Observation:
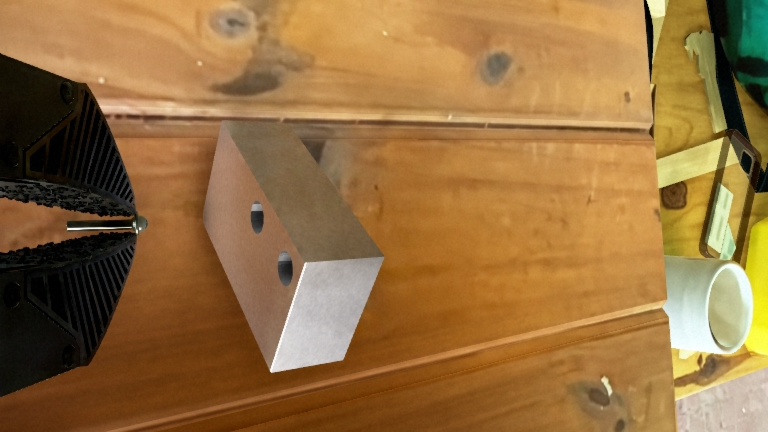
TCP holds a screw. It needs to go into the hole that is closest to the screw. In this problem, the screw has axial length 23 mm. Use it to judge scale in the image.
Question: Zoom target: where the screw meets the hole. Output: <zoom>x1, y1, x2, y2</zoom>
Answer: <zoom>20, 70, 300, 350</zoom>
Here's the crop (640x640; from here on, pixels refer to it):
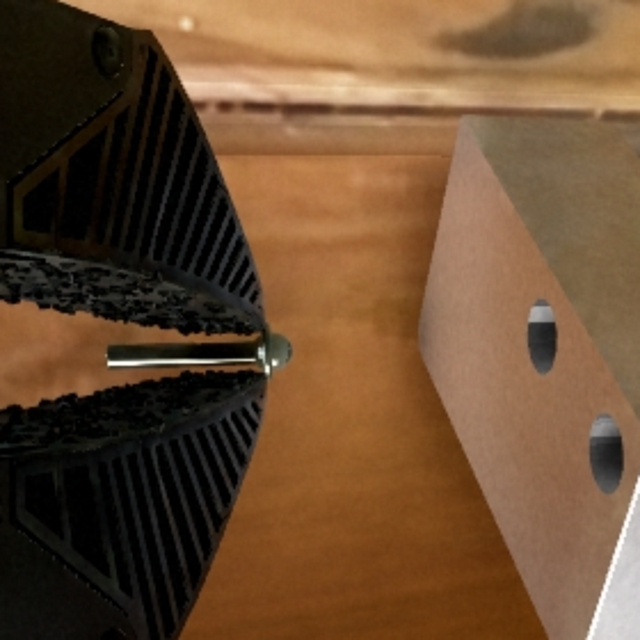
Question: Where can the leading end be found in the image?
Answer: (292, 350)
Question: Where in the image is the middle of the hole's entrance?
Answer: (541, 336)
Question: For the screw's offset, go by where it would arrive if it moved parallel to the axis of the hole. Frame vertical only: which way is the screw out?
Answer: Toward the bottom
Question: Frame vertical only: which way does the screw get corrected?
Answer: Toward the top
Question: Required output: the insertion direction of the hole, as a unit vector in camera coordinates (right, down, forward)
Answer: [0.83, -0.03, 0.55]
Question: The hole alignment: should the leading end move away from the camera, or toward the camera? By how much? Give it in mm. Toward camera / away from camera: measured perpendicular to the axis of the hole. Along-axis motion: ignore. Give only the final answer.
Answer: 7.4 mm toward
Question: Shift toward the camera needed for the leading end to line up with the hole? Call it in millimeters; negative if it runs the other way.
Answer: 7.4
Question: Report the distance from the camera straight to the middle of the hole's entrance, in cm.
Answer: 21.5 cm
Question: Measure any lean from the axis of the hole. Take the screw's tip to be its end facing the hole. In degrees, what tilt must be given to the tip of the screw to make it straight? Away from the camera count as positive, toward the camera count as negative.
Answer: +12.1°
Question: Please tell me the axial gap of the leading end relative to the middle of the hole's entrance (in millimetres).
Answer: 33.1
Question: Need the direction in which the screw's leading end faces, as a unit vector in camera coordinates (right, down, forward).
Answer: [0.93, -0.03, 0.37]
